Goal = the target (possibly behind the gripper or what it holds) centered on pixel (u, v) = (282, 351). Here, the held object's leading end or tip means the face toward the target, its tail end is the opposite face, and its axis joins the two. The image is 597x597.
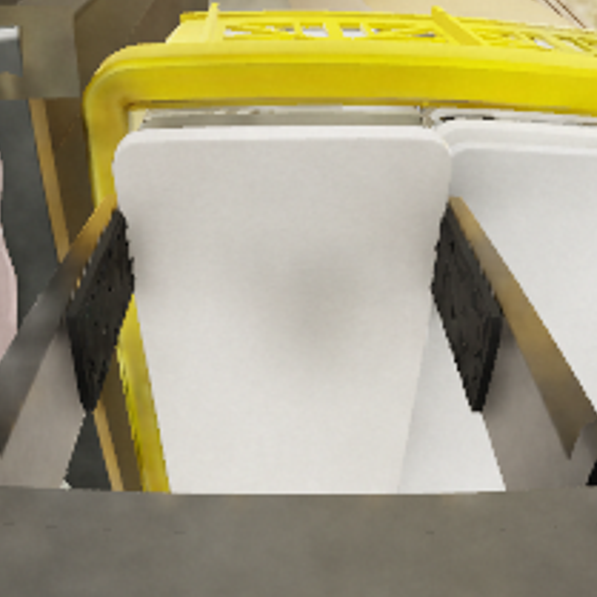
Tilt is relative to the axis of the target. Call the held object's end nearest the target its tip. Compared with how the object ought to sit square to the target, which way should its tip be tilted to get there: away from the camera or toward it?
Away from the camera
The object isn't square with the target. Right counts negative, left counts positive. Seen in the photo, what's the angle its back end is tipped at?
2°
